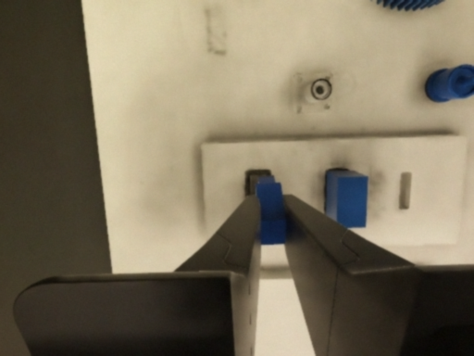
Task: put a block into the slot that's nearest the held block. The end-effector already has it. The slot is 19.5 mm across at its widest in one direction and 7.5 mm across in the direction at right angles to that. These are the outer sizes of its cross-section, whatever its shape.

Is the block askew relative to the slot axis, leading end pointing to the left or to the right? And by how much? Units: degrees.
Left, 1°

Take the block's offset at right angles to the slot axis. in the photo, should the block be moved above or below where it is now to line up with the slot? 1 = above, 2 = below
2

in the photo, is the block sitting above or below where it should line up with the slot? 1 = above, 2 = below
1

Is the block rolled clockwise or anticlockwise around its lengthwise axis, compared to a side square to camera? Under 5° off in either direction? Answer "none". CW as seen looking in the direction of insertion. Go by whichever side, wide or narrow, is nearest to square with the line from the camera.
Clockwise

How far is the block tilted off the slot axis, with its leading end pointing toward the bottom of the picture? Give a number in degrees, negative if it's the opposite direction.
-14

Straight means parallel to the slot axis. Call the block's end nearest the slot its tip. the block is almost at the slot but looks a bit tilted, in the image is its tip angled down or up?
its tip is angled up.
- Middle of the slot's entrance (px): (258, 195)
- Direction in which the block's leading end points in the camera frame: [0.01, -0.41, 0.91]
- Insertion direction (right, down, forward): [0.02, -0.18, 0.98]

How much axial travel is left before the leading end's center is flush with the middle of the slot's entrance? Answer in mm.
Can't tell exactly from nearly end-on: probably 3 to 17 mm. A look from the side would help.
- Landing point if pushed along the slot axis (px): (264, 190)
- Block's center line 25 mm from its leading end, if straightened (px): (271, 213)
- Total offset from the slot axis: 3.8 mm
